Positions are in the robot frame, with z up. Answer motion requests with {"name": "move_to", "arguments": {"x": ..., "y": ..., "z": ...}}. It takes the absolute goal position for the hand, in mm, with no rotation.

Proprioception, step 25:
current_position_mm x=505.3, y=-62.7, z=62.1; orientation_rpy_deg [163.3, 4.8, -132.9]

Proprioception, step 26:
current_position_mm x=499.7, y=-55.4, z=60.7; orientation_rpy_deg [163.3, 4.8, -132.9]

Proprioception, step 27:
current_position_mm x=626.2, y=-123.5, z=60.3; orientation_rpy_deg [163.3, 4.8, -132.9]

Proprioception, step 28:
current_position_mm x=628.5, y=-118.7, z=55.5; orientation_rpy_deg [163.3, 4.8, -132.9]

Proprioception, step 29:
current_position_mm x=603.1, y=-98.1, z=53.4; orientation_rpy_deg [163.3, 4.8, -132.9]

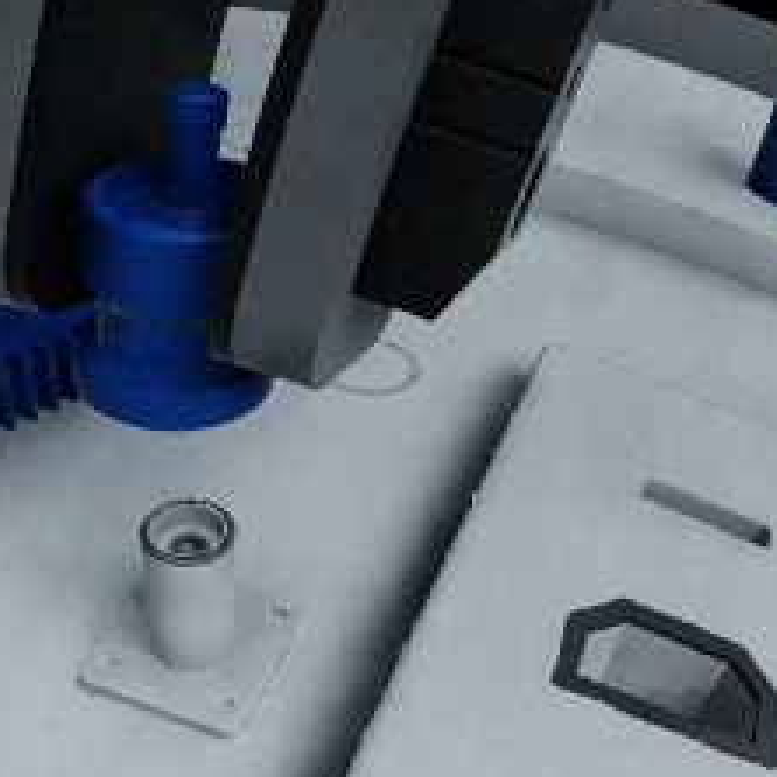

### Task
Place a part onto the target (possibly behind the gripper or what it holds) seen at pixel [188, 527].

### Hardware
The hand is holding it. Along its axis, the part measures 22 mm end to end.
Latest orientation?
[163.3, 4.8, -132.9]
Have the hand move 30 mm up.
{"name": "move_to", "arguments": {"x": 603.1, "y": -98.1, "z": 83.4}}
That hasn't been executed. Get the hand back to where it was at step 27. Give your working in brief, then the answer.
Now at x=603.1, y=-98.1, z=53.4
Move by x=23.1, y=-25.4, z=6.9
x: 603.1 + 23.1 = 626.2
y: -98.1 - 25.4 = -123.5
z: 53.4 + 6.9 = 60.3
Final answer: {"name": "move_to", "arguments": {"x": 626.2, "y": -123.5, "z": 60.3}}
